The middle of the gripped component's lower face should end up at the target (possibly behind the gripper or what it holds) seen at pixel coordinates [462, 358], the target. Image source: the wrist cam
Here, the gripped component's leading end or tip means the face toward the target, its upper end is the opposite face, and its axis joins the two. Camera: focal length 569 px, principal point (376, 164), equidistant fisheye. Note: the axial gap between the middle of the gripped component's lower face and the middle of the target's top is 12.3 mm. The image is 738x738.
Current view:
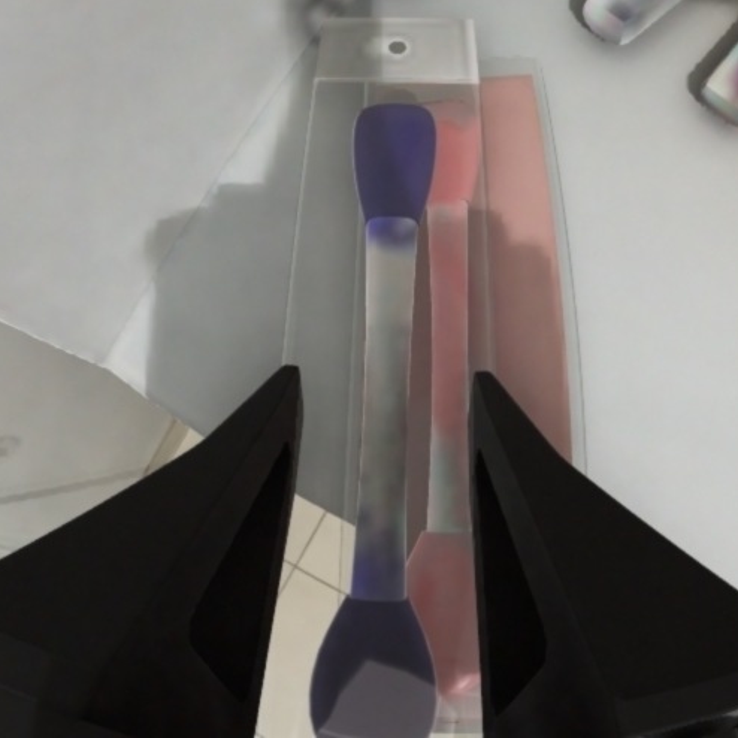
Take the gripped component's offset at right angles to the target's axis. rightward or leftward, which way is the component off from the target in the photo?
leftward
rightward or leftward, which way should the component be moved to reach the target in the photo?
rightward
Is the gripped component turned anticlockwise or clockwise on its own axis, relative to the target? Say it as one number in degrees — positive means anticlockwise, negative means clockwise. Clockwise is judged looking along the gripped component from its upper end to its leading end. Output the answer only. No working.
0
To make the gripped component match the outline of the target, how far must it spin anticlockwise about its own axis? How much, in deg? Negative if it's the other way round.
0
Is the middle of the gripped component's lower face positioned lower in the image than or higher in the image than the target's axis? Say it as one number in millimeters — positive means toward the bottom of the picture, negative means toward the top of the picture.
1
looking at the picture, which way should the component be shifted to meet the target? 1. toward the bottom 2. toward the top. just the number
2
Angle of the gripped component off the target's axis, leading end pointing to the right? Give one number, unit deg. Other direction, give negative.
-8
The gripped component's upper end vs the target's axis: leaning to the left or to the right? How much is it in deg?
8° right
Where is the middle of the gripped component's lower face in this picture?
(388, 353)
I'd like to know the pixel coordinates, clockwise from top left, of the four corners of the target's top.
(378, 103), (529, 92), (562, 672), (355, 671)
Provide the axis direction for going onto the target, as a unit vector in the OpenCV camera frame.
[0.18, 0.52, 0.84]
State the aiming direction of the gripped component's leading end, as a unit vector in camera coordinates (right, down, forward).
[0.04, 0.52, 0.85]
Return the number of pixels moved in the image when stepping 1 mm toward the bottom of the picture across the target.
4.2
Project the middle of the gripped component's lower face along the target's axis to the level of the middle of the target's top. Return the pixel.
(396, 364)
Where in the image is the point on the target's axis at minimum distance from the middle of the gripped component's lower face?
(460, 346)
